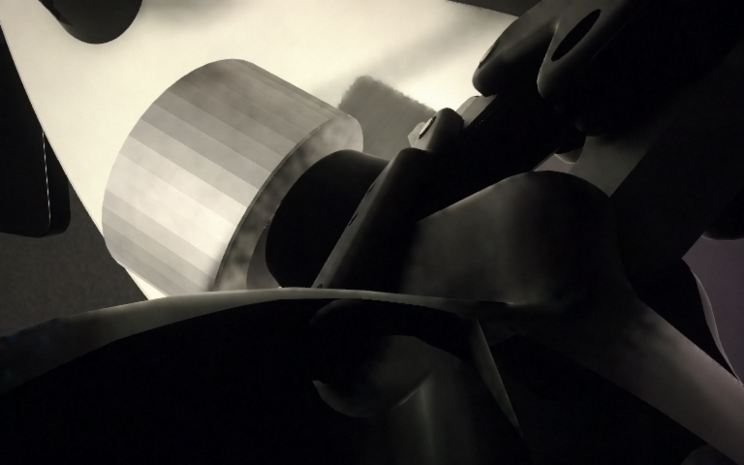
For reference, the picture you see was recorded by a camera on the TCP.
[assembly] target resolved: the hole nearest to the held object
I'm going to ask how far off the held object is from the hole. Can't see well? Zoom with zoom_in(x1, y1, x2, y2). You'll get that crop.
zoom_in(30, 10, 480, 460)
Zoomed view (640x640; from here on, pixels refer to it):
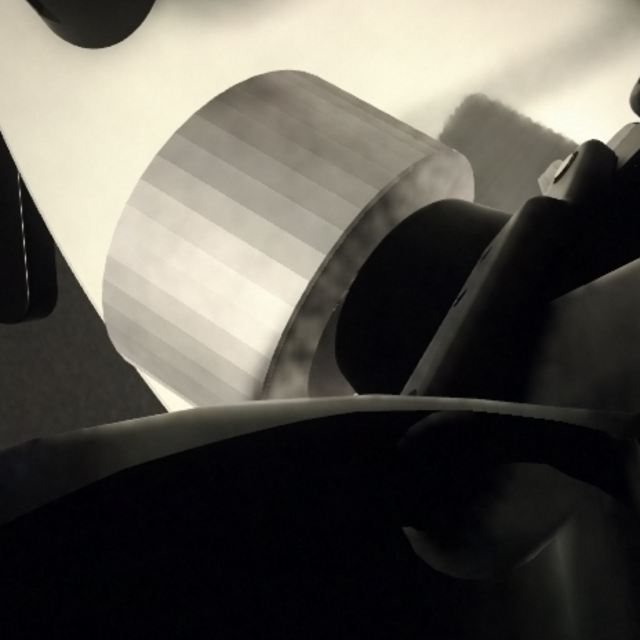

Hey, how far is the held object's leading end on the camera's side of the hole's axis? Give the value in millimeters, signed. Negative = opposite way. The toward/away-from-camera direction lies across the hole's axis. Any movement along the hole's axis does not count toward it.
19

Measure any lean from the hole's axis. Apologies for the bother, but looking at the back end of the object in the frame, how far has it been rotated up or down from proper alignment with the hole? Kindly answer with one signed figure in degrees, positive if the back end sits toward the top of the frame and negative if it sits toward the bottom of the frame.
-3°

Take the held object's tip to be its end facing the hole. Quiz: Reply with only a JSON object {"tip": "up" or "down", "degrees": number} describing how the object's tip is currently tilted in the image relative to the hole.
{"tip": "up", "degrees": 3}

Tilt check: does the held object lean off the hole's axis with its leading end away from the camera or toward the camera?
Away

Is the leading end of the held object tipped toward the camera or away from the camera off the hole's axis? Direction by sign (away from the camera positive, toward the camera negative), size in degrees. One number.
11

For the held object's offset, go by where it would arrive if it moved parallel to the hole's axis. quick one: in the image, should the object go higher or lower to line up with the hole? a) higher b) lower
b

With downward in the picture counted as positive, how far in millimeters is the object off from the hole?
-8 mm
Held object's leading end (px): [411, 292]
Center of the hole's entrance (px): [382, 312]
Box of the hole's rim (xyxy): [308, 211, 445, 409]
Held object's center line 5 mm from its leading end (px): [428, 303]
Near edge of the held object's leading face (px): [363, 258]
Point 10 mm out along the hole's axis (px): [415, 331]
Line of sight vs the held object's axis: 62°
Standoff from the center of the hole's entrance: 10 mm
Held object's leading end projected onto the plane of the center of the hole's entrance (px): [375, 271]
